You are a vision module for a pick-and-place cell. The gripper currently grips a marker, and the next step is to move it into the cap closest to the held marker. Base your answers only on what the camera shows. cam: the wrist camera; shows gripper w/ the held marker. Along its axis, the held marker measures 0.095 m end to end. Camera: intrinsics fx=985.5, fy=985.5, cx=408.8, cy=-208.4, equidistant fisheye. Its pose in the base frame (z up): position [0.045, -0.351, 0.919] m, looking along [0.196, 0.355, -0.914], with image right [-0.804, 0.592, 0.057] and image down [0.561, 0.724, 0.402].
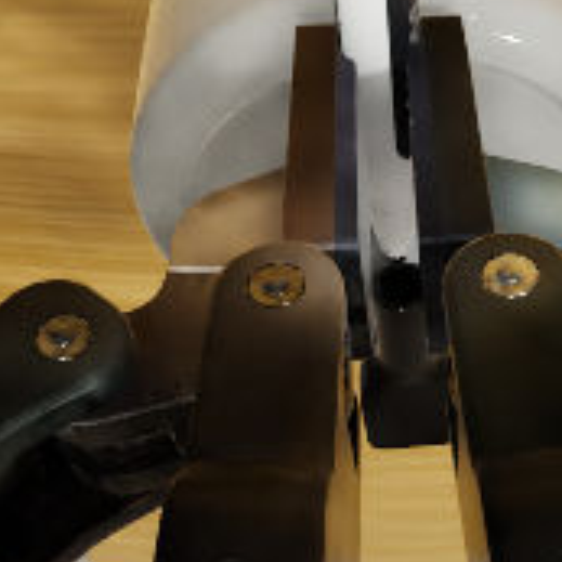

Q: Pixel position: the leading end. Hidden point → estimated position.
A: (397, 264)
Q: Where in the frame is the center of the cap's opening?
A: (402, 285)
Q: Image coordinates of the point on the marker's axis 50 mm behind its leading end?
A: (376, 11)
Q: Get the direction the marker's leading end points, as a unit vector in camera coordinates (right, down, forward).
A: [0.04, 0.90, 0.44]
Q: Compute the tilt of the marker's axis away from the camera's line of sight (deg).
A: 37°
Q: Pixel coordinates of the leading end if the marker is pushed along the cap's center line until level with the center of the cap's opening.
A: (398, 275)
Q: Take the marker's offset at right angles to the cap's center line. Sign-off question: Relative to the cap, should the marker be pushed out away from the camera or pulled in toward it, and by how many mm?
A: In toward the camera, 1.9 mm
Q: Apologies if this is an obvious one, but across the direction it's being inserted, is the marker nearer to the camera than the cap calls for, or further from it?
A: further
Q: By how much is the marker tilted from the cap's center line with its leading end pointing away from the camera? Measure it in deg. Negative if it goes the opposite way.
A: 2
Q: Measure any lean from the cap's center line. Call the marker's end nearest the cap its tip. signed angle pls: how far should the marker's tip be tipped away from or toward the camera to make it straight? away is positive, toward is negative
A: -2°
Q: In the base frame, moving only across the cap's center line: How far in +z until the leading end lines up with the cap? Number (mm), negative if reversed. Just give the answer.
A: 1.9
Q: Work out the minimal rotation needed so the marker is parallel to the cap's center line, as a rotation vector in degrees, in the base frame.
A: [2, -1, 1]
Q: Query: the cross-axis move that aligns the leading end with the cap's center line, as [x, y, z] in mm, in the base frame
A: [-0.4, 0.2, 1.9]
